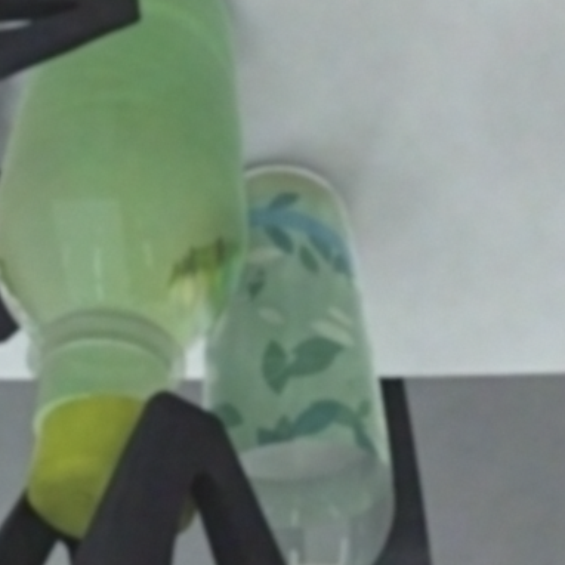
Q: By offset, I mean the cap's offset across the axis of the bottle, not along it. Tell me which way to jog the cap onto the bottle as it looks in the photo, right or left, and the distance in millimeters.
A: Left, 4.2 millimeters
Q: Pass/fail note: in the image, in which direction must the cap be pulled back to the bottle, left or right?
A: Left
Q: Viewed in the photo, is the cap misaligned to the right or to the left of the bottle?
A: Right
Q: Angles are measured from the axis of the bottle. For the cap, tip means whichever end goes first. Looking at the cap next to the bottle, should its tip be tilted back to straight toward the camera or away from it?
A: Its tip should be tilted back toward the camera.
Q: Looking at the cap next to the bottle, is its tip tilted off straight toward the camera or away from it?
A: Its tip is tilted off away from the camera.
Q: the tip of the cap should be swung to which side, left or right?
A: left
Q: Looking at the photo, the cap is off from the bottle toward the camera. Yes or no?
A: Yes
